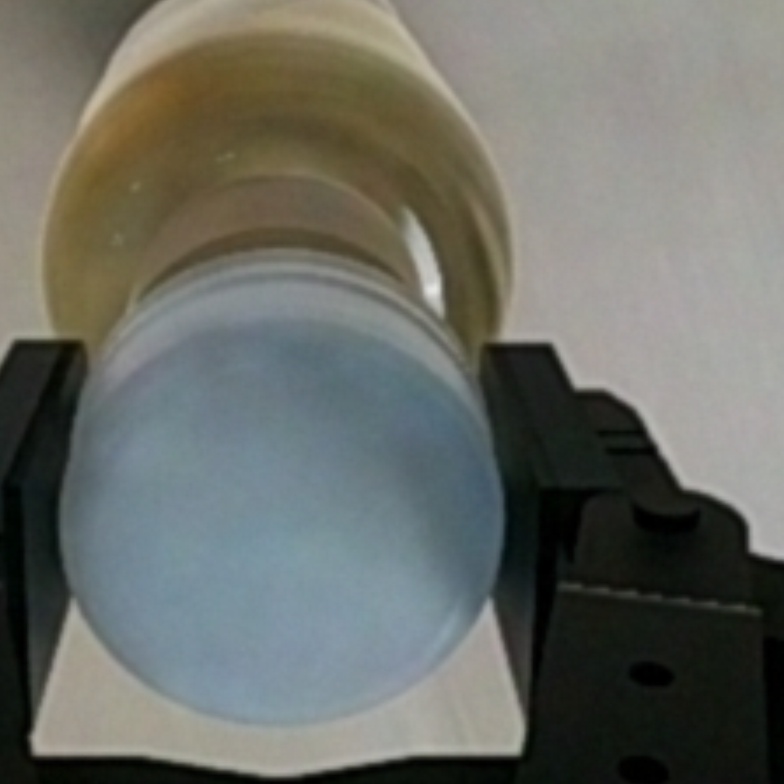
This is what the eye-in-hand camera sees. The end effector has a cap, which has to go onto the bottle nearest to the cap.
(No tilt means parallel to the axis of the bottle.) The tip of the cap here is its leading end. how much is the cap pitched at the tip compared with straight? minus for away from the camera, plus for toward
+2°
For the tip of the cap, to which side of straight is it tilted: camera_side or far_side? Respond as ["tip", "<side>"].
["tip", "camera_side"]
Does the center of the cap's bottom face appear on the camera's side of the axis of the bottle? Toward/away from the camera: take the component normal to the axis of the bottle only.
no
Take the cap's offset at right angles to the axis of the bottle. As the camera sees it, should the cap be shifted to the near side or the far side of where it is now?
the near side
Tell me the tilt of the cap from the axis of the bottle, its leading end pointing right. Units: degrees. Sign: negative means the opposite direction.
0
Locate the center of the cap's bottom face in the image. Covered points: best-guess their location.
(282, 443)
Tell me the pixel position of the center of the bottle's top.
(278, 388)
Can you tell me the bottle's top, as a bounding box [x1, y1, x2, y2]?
[110, 227, 445, 540]
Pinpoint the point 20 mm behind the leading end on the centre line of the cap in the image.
(282, 540)
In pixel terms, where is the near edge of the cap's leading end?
(282, 247)
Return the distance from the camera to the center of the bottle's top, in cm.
16.5 cm
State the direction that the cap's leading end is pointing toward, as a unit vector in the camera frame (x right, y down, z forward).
[-0.04, -0.29, 0.96]
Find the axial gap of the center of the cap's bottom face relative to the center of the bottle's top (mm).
9 mm
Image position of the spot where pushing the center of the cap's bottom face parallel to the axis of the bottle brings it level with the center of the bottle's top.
(282, 409)
